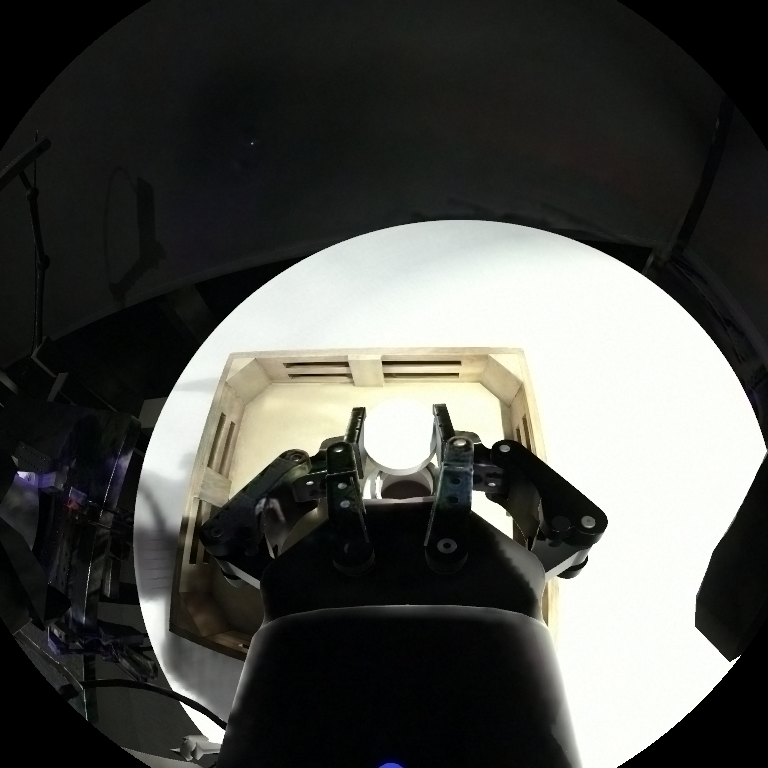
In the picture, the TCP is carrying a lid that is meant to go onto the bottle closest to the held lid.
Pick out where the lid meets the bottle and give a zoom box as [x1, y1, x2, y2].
[260, 360, 490, 590]
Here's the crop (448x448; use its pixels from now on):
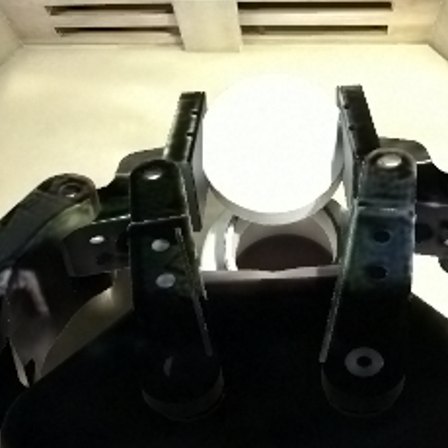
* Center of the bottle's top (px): (283, 243)
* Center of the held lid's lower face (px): (274, 155)
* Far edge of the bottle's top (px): (279, 188)
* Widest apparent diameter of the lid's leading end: 144 px
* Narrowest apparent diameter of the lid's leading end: 133 px
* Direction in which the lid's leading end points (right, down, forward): [0.08, 0.52, 0.85]
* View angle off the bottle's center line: 14 degrees

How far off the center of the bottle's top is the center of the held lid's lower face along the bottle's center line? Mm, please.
Unclear when looking along the axis: roughly 9 to 28 mm. A side view would help.
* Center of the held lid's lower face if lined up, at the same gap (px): (282, 226)
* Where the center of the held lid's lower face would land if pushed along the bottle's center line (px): (276, 178)

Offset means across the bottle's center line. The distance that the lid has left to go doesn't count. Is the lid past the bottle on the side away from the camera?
Yes

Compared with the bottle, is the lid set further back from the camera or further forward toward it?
Further back
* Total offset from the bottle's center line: 20.8 mm
